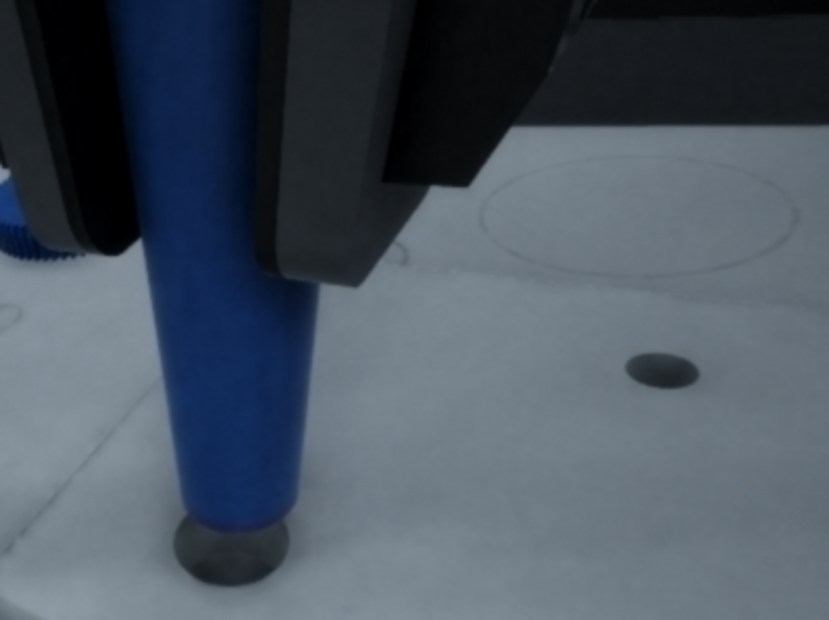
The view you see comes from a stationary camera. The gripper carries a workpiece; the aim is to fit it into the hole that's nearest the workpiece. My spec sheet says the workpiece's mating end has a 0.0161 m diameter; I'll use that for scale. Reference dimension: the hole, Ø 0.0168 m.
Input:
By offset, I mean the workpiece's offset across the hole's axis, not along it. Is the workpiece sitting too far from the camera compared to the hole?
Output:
Yes
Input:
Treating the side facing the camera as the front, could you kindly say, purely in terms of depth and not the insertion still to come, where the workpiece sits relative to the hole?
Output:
Behind it
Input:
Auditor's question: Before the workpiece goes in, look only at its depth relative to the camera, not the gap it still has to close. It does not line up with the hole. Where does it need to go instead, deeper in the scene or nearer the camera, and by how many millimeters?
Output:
Nearer the camera, 1.9 mm
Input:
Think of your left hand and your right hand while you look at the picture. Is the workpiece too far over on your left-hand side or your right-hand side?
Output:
It's too far over on the right-hand side.
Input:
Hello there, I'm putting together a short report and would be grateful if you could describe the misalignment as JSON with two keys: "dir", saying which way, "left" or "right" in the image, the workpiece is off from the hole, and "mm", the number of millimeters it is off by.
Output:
{"dir": "right", "mm": 1.3}
